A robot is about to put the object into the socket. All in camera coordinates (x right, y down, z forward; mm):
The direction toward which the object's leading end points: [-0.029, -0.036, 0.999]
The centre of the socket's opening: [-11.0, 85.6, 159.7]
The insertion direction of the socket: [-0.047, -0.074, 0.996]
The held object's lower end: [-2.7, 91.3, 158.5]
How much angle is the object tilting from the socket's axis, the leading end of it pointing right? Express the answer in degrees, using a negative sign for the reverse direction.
1
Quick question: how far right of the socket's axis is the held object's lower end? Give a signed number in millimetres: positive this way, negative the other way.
8.1
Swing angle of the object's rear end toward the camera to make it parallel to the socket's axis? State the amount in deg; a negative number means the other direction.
-2
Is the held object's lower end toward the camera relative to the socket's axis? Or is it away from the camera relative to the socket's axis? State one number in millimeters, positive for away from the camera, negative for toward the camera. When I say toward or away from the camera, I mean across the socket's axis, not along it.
5.6
